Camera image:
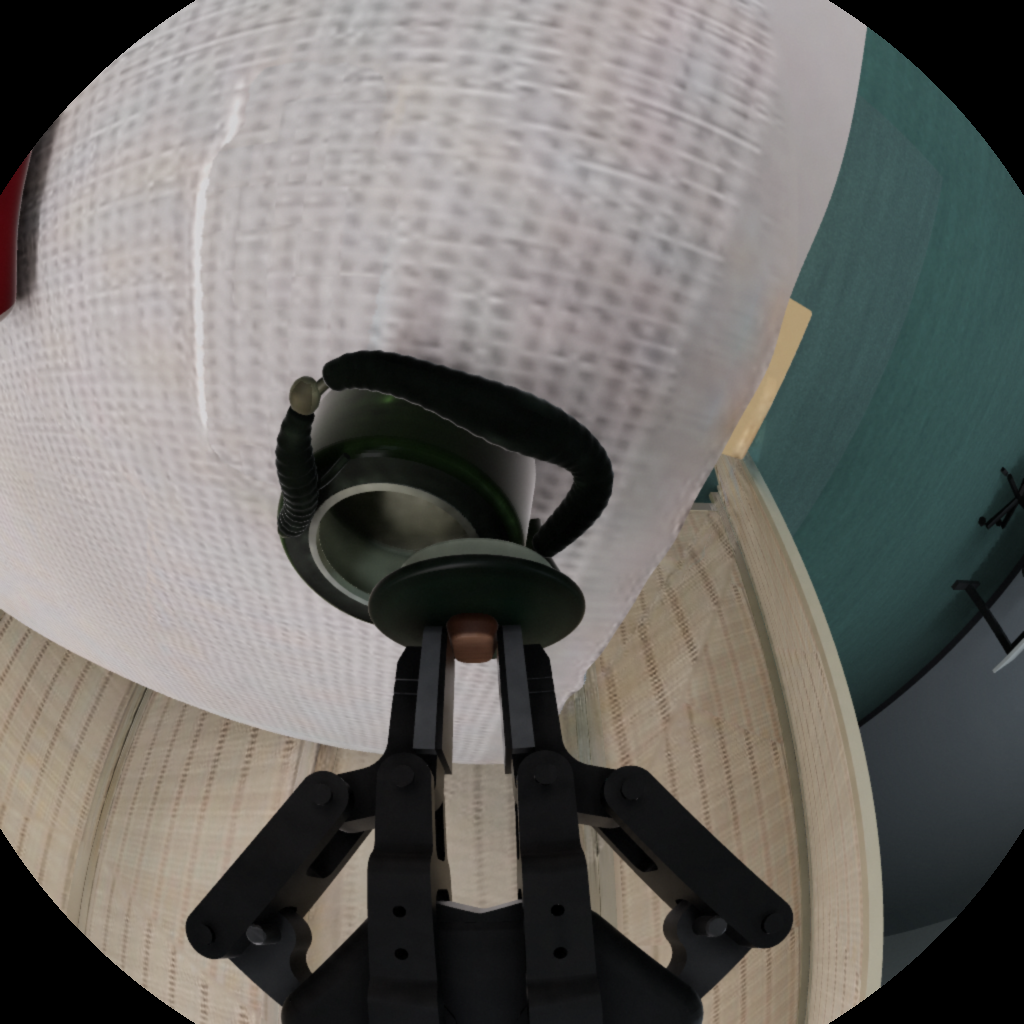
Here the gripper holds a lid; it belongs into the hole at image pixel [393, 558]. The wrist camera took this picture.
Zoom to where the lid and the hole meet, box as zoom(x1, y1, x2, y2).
zoom(200, 370, 670, 840)
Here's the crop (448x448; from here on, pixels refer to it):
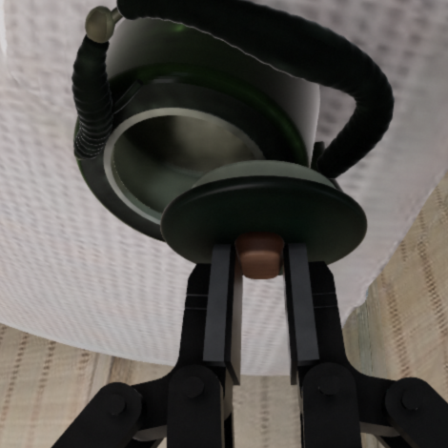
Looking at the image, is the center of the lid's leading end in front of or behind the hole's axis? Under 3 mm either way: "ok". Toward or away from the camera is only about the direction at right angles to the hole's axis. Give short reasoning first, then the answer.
Leading end at (263, 203), hole at (184, 179)
Gap along the axis ≈ 11.5 mm
Pushed straight in, it lands at (264, 177)
Its miss has a component of 14.1 px toward the viewer
Scale that way ≈ 2.08 px/mm
Offset = 14.1 / 2.08 = 6.8 mm
Answer: in front
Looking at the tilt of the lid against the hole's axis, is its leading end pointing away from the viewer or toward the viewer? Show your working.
If it were straight, the lid would be seen about 48° from end-on
It's seen about 59° from end-on
Its back end leans 59 - 48 = 11° away from the viewer, so its leading end points toward the viewer
Answer: toward
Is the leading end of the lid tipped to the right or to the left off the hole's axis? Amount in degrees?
4° left
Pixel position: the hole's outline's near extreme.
(188, 116)
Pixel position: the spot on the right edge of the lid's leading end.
(335, 208)
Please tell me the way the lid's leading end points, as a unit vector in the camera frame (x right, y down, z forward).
[-0.05, -0.76, 0.65]
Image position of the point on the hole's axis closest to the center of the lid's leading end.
(178, 204)
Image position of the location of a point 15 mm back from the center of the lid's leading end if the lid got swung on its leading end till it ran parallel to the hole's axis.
(262, 241)
